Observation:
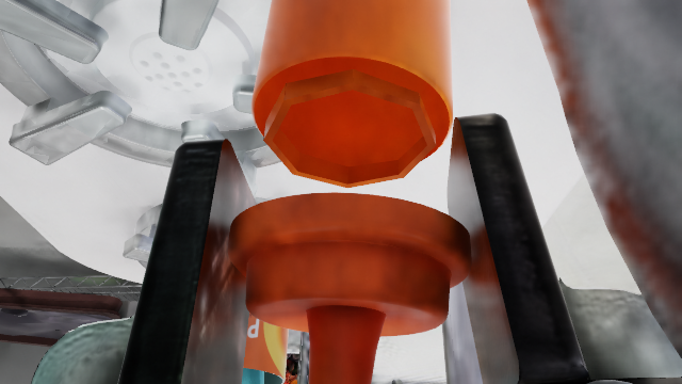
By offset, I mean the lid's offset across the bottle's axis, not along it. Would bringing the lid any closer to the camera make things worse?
Yes
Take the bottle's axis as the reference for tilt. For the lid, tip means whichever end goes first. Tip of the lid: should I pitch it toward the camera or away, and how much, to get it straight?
Away, 5°
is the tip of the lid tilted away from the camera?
no
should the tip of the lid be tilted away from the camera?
yes
